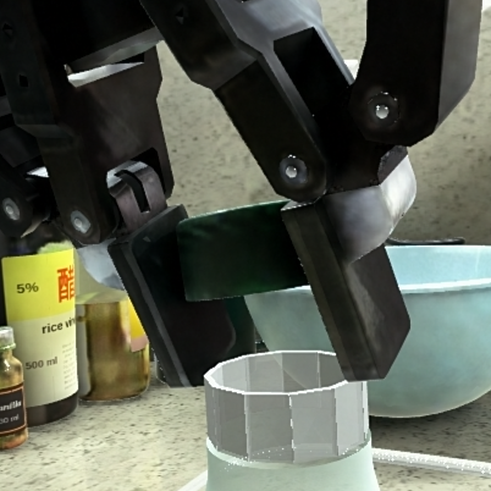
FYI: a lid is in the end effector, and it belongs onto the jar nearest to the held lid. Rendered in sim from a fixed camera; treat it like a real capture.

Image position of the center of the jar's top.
(285, 370)
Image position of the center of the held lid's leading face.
(279, 287)
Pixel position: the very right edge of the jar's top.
(365, 365)
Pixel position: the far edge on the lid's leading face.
(279, 283)
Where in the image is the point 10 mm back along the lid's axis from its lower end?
(271, 242)
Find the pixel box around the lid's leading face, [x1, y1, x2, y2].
[187, 272, 370, 303]
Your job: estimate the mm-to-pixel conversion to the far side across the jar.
1.2
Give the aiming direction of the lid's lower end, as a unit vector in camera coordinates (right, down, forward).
[0.16, 0.99, -0.03]
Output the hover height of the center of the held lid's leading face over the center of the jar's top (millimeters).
19
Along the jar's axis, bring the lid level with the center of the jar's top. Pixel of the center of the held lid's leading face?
(283, 370)
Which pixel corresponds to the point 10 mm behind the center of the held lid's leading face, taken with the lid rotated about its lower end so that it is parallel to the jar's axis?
(276, 242)
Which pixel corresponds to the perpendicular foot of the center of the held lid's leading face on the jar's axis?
(280, 287)
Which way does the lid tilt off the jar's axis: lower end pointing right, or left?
right
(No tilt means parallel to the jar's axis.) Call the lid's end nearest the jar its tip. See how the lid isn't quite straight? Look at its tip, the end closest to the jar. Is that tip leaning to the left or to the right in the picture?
Right
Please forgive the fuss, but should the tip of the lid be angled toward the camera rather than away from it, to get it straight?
No
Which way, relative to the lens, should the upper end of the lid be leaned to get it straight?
Toward the lens
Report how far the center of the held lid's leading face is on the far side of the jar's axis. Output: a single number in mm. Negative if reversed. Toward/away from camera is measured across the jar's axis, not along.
0
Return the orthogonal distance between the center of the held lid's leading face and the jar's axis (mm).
0
